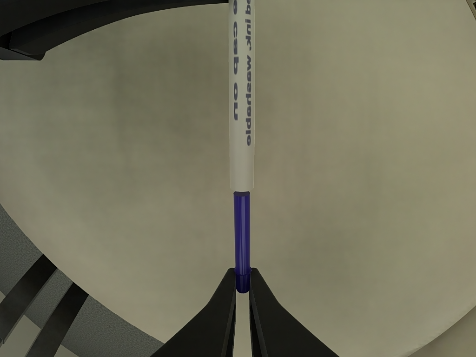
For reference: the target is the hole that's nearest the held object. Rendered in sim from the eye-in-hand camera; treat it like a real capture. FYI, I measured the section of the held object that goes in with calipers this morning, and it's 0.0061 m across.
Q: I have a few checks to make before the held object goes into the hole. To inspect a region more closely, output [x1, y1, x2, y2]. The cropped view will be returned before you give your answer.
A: [180, 150, 300, 270]
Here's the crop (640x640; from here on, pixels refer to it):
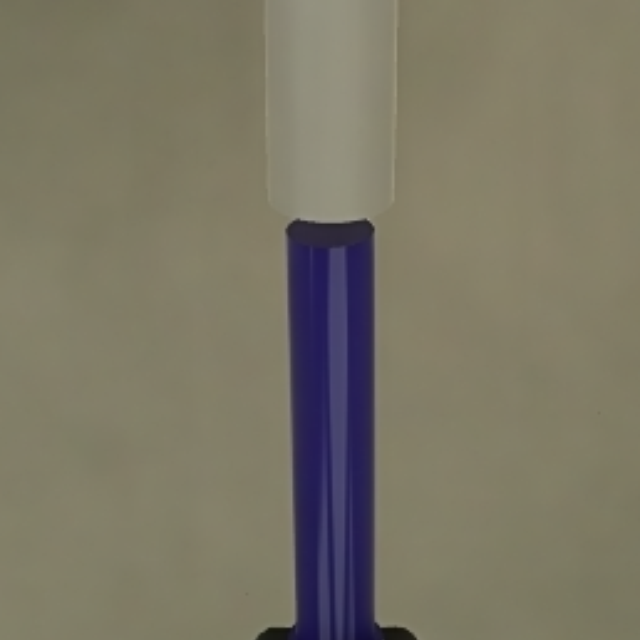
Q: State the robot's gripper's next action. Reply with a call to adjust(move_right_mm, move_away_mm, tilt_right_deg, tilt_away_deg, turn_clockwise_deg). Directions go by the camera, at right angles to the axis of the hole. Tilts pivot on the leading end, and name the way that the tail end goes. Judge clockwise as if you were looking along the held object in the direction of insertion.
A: adjust(0.0, -1.9, -1, 0, 0)
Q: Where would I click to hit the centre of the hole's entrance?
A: (330, 197)
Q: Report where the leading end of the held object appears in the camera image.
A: (330, 229)
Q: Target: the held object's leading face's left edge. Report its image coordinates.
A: (285, 230)
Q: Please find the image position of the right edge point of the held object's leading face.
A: (374, 228)
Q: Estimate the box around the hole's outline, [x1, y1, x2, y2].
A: [278, 178, 383, 218]
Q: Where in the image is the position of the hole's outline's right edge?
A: (383, 197)
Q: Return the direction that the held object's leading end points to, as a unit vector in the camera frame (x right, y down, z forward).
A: [-0.02, -0.94, -0.34]
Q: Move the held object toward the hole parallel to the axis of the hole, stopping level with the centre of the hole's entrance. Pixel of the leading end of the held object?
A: (330, 186)
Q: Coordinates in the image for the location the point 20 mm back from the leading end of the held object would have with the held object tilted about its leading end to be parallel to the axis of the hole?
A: (329, 474)
